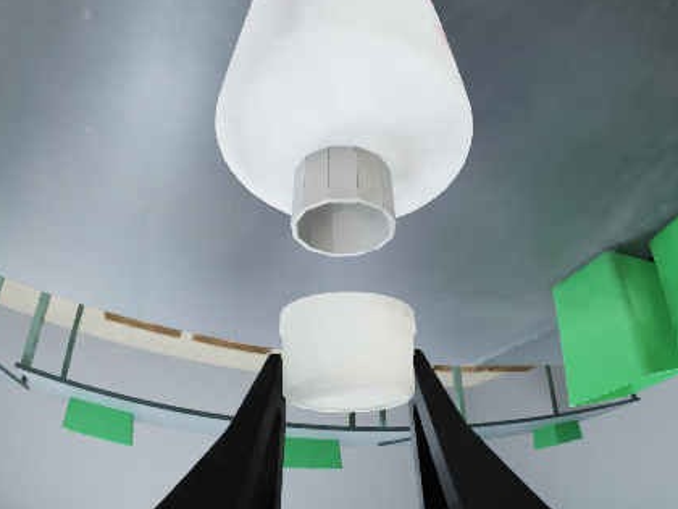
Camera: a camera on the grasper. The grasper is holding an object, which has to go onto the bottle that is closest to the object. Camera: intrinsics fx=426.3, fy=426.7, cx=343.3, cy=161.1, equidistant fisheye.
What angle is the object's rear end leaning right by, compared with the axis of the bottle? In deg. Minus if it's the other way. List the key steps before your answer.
Leading end at (347, 318)
20 mm back along its center line: (349, 381)
If it were straight, that would be at (348, 382)
The difference has a component of 0.7 px right
At about 3.58 px/mm, that's 0.7 / 3.58 = 0.2 mm
Its rear end leans asin(0.2 / 20) = 1° that way, so its leading end points left
Final answer: +1
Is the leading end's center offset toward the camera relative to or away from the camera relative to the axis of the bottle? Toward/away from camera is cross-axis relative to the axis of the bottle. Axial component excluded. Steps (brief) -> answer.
Leading end at (347, 318), bottle at (343, 230)
Gap along the axis ≈ 23.8 mm
Pushed straight on, it lands at (346, 251)
Its miss has a component of 21.1 px away from the camera
Scale that way ≈ 1.65 px/mm
Offset = 21.1 / 1.65 = 12.8 mm
Final answer: away
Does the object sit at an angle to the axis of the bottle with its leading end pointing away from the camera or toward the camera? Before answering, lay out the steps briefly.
If it were straight, the object would be seen about 69° from end-on
It's seen about 66° from end-on
Its rear end leans 69 - 66 = 3° toward the camera, so its leading end points away from the camera
Final answer: away
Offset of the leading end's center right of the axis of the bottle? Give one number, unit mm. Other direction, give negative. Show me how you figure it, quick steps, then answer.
Leading end at (347, 318), bottle at (343, 230)
Gap along the axis ≈ 23.8 mm
Pushed straight on, it lands at (346, 251)
Its miss has a component of 2.5 px right
Scale that way ≈ 3.16 px/mm
Offset = 2.5 / 3.16 = 0.8 mm
Final answer: +0.8
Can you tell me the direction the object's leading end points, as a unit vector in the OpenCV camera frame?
[-0.02, -0.71, 0.71]
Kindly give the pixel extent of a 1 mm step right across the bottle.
3.3
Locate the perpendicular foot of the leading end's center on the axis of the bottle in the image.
(344, 301)
